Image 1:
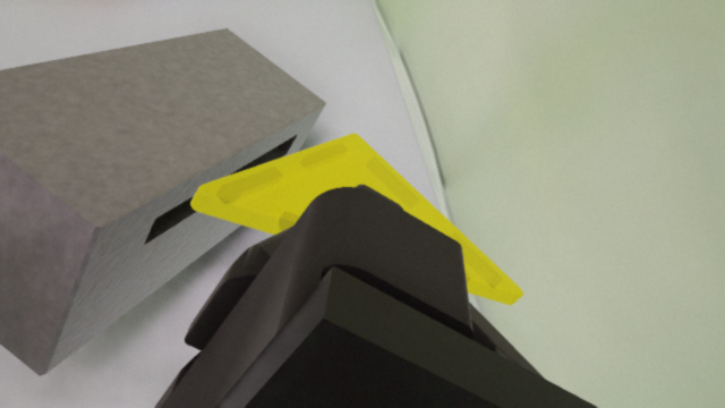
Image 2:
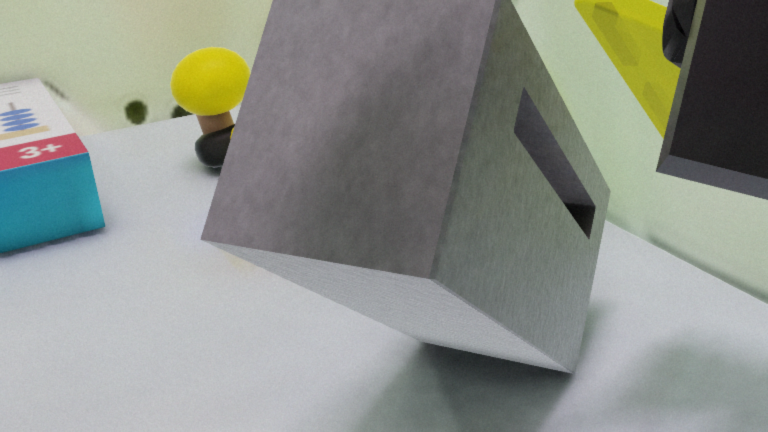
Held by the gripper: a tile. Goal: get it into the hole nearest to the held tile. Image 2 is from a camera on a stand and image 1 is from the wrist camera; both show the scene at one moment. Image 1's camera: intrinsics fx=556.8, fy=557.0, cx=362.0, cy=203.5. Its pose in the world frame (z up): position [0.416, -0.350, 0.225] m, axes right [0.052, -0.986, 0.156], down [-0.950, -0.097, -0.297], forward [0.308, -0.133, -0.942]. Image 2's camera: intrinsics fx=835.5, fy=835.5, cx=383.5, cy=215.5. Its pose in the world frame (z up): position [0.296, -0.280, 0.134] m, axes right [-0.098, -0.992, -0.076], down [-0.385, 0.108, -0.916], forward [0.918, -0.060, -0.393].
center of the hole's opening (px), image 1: (234, 179)
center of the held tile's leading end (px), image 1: (287, 160)
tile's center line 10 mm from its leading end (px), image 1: (313, 186)
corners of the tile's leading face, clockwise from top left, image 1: (196, 185), (355, 131), (346, 144), (186, 203)
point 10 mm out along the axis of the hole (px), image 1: (260, 199)
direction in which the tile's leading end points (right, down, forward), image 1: [-0.71, -0.69, 0.16]
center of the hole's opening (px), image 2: (561, 175)
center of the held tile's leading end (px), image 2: (630, 76)
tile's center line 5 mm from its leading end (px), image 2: (653, 77)
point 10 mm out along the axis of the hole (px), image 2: (605, 180)
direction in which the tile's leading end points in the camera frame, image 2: [-0.80, -0.12, 0.59]
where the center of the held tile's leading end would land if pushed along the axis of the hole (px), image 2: (572, 74)
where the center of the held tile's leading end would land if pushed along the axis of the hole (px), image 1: (248, 131)

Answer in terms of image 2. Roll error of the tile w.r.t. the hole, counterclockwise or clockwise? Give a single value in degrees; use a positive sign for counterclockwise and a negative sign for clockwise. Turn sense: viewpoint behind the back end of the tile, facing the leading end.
-0.6

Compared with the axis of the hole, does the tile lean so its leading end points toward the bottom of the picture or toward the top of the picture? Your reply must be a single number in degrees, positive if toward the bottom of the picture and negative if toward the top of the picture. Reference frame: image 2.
0.6

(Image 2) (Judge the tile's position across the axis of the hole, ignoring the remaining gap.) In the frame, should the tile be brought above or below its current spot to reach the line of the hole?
Below

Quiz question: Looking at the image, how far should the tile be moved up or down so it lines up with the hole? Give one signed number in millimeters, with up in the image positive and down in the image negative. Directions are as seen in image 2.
-23.2 mm

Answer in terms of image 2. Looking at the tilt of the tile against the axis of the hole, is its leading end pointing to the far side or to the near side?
far side

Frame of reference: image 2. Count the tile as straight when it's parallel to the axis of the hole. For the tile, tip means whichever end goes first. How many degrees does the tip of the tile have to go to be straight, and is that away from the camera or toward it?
9.1°, toward the camera
